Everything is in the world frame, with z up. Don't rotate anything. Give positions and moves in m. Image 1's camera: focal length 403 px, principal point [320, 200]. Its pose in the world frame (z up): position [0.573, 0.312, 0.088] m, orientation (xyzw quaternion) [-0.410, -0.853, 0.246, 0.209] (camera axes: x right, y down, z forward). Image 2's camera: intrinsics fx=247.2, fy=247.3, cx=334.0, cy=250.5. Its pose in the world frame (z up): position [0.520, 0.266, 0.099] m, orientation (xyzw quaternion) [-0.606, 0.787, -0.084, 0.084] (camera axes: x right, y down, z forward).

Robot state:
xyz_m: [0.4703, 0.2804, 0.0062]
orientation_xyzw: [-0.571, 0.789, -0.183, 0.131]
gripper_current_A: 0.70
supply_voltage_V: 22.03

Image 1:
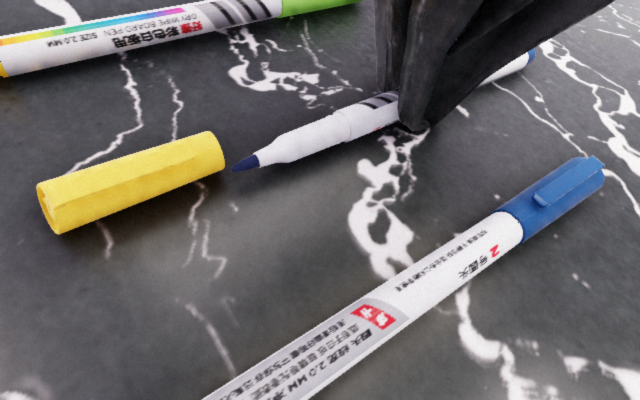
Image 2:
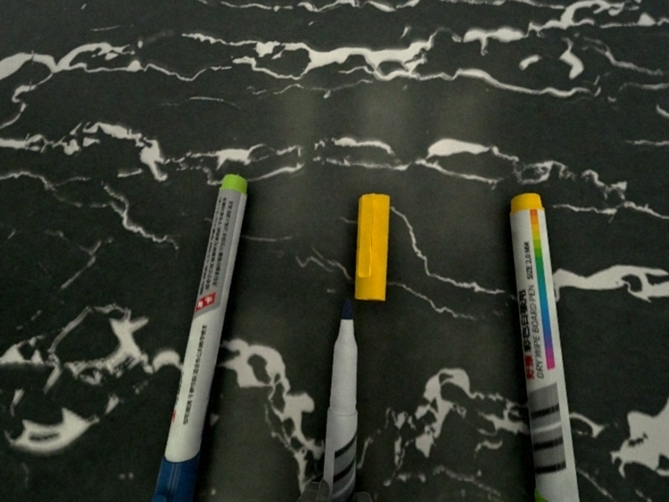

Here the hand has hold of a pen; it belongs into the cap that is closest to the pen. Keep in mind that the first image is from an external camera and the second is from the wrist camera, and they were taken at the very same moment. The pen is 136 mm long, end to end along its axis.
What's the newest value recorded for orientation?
[-0.571, 0.789, -0.183, 0.131]
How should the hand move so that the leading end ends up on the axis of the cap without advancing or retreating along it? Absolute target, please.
[0.4677, 0.2729, 0.0065]
